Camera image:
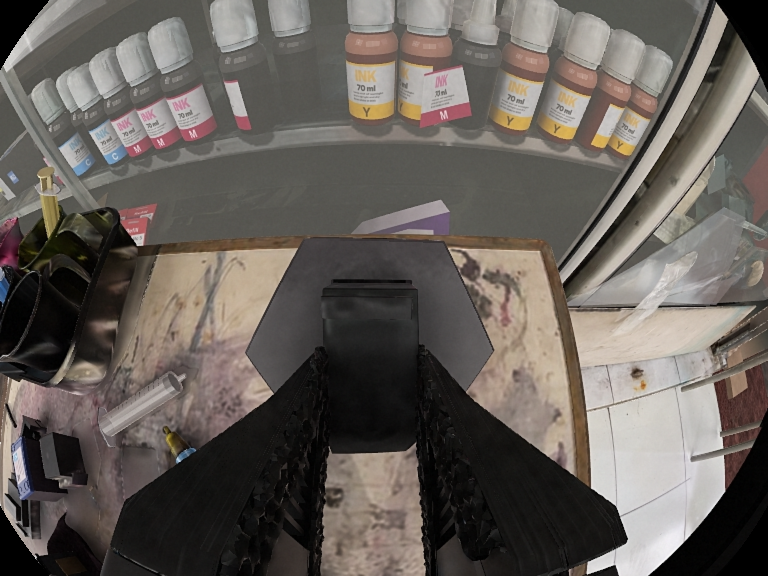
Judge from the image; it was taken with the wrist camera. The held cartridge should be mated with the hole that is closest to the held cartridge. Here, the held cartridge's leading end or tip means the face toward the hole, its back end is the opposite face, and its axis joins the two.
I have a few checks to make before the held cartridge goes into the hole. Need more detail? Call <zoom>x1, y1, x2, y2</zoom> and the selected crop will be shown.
<zoom>240, 180, 530, 470</zoom>
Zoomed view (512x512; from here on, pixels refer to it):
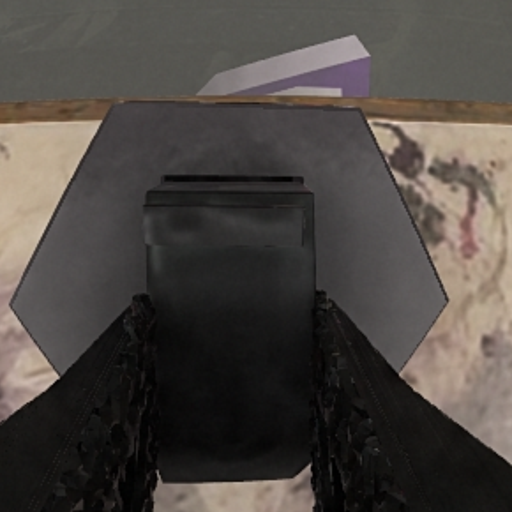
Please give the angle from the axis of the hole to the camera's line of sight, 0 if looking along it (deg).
23
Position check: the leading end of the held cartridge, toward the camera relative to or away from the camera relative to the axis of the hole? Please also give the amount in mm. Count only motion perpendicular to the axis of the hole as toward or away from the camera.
0.1 mm away
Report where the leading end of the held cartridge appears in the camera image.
(236, 318)
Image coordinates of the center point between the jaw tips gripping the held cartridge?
(234, 319)
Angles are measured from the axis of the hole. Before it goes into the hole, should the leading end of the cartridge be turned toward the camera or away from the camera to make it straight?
toward
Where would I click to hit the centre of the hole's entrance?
(235, 310)
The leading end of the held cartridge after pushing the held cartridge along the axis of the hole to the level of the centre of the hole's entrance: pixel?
(235, 310)
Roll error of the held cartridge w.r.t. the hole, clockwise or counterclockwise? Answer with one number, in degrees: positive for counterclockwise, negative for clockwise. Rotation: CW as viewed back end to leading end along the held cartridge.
+1
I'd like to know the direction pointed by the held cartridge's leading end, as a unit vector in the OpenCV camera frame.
[-0.01, -0.09, 1.00]
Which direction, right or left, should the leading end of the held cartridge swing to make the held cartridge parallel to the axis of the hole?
Left
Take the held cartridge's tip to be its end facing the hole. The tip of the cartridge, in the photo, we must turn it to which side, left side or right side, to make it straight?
left
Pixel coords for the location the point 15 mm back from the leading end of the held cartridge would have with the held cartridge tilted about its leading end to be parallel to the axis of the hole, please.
(242, 351)
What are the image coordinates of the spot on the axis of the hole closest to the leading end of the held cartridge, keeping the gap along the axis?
(236, 318)
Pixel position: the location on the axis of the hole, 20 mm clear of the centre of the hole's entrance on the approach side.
(242, 353)
